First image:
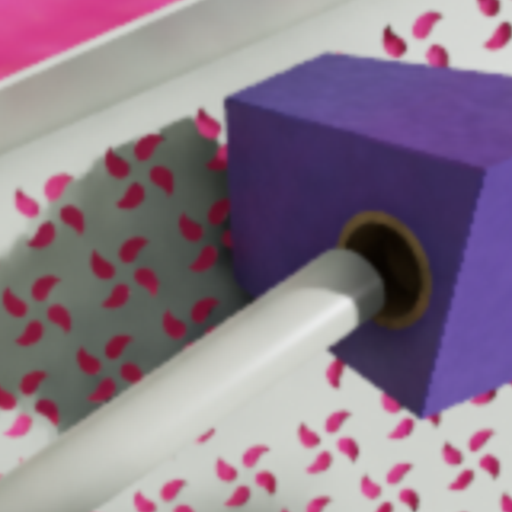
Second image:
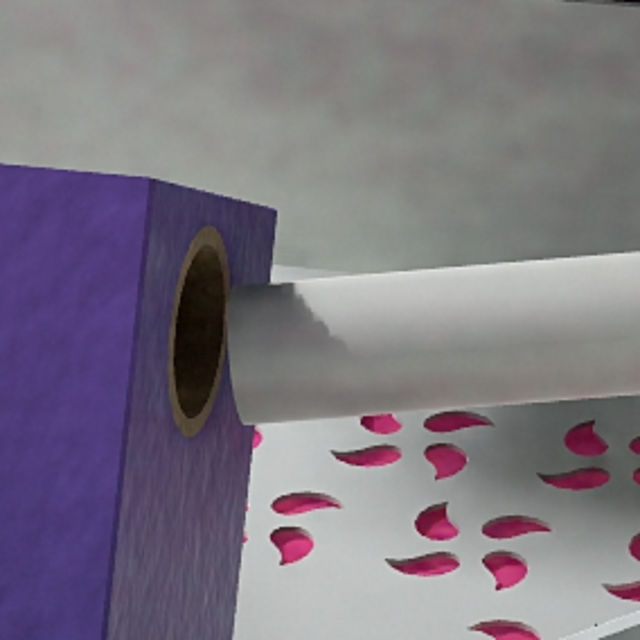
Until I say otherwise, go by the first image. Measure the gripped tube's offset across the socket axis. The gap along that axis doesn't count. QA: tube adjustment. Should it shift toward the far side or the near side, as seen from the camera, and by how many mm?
Near side, 3 mm
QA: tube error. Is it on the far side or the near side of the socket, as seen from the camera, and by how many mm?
Far side, 3 mm
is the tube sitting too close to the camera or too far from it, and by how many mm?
too far from the camera, 3 mm
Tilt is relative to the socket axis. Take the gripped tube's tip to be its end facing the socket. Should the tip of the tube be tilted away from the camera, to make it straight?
No
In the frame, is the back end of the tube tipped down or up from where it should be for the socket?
down
